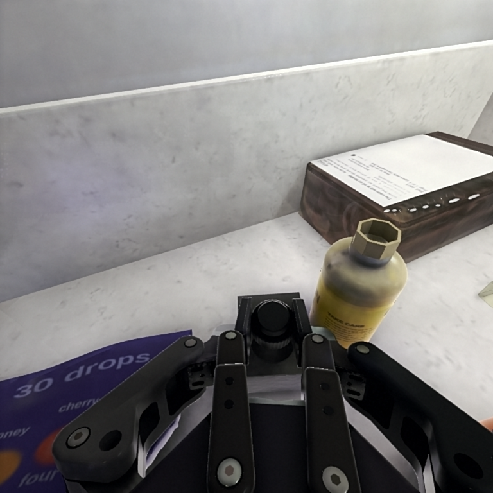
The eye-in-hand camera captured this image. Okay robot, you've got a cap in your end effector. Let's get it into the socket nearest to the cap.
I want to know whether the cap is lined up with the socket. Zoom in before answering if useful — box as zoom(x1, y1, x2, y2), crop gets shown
zoom(220, 300, 320, 400)
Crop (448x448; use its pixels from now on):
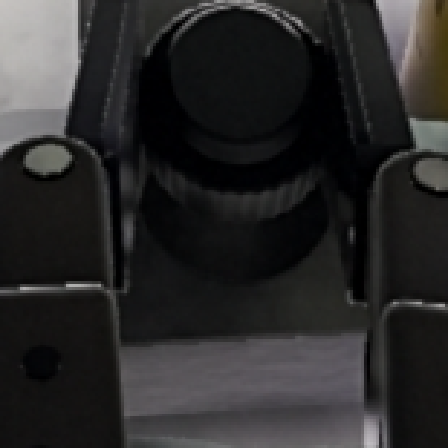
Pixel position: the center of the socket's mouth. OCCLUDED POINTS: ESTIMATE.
[234, 179]
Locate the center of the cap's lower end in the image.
[235, 125]
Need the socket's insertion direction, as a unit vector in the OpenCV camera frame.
[0.05, 0.72, 0.69]
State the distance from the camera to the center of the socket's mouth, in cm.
17.8 cm
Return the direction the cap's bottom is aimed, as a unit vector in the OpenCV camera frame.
[0.07, 0.61, 0.79]
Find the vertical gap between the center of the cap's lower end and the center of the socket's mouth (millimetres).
12.9 mm
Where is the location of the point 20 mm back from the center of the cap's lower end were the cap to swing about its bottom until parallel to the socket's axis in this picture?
[238, 50]
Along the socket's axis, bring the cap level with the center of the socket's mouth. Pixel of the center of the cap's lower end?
[233, 166]
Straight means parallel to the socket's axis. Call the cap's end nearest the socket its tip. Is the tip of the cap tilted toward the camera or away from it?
away
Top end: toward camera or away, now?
toward
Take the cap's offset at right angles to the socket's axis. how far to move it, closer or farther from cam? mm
closer, 2.0 mm
